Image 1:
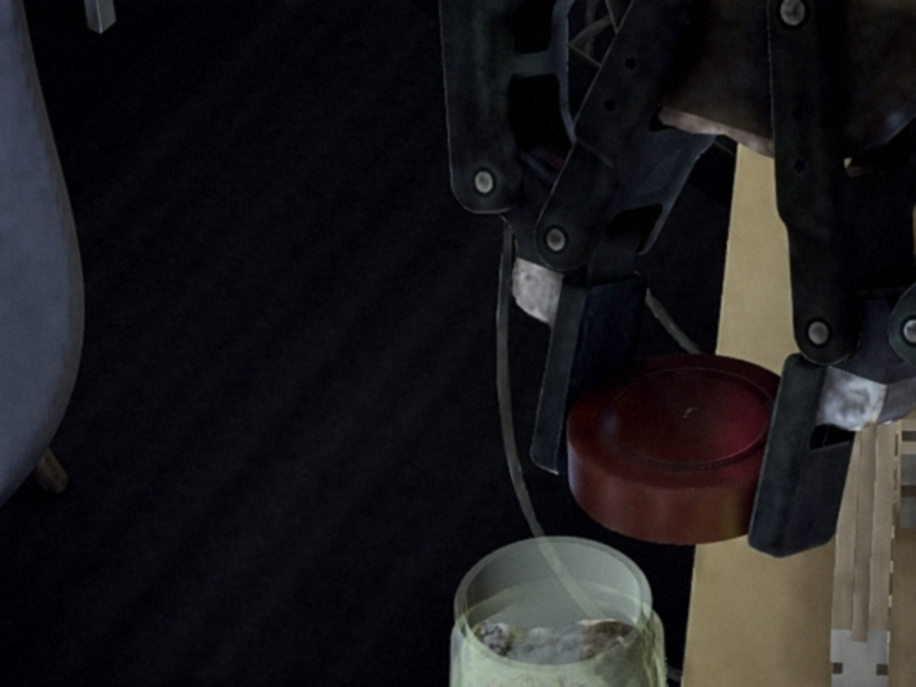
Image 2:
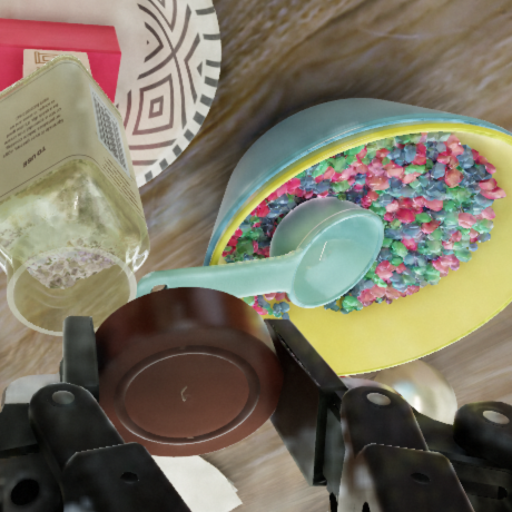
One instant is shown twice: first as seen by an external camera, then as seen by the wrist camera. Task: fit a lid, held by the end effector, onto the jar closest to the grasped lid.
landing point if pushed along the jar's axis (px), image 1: [693, 605]
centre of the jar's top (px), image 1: [552, 602]

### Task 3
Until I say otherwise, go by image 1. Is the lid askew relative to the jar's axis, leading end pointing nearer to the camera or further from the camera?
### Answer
nearer

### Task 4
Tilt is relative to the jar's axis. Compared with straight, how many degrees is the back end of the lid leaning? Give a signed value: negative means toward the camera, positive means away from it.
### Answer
+6°

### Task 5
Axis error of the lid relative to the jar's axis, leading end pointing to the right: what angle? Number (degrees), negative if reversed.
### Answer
-1
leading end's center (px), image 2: [178, 356]
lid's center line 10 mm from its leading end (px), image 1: [688, 429]
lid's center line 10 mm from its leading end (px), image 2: [184, 389]

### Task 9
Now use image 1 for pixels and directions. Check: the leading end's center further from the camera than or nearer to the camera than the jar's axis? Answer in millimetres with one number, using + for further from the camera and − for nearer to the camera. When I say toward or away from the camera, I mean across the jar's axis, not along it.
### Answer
-3
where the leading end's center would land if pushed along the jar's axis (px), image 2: [155, 258]
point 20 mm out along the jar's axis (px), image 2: [76, 349]
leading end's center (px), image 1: [688, 473]
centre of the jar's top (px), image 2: [72, 294]
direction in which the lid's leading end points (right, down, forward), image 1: [0.05, 0.83, 0.55]

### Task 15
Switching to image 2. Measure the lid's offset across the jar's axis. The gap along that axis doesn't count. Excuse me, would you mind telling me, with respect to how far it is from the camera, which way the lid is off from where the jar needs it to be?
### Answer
Too near the camera

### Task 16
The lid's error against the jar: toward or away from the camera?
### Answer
Toward

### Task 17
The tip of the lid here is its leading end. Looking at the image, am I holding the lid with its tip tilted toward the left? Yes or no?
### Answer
No

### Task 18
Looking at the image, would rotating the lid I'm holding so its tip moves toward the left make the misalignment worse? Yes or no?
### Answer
No

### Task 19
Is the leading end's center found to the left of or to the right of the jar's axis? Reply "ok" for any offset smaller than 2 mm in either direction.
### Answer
right
